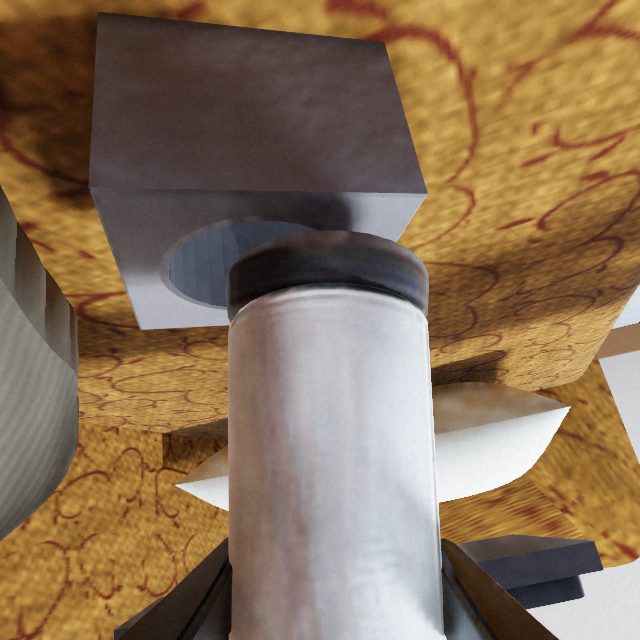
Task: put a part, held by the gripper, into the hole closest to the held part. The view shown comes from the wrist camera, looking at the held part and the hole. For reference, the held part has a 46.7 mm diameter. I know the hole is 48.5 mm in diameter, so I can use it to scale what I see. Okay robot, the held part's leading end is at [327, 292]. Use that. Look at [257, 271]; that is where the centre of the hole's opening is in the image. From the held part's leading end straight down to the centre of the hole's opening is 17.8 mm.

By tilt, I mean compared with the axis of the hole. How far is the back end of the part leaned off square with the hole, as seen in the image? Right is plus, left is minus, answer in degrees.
-7°
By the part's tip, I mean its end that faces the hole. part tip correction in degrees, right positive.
-7
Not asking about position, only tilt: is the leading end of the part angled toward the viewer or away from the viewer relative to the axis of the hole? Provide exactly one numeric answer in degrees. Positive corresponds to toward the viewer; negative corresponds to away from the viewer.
-5
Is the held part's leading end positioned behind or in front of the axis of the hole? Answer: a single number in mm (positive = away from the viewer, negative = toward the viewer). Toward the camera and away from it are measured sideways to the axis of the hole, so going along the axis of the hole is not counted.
-18.0
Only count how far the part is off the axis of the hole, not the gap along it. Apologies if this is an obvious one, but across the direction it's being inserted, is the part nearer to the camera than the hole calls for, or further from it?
nearer
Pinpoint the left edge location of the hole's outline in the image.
[171, 282]
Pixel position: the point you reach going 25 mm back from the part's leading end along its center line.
[330, 394]
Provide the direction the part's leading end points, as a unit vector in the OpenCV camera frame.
[-0.02, -0.89, 0.46]
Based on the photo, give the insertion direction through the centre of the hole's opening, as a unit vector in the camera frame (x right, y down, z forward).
[-0.14, -0.92, 0.38]
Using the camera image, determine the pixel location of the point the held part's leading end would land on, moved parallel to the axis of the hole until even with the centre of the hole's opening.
[316, 228]
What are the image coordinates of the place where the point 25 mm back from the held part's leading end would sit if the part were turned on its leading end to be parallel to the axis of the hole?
[344, 396]
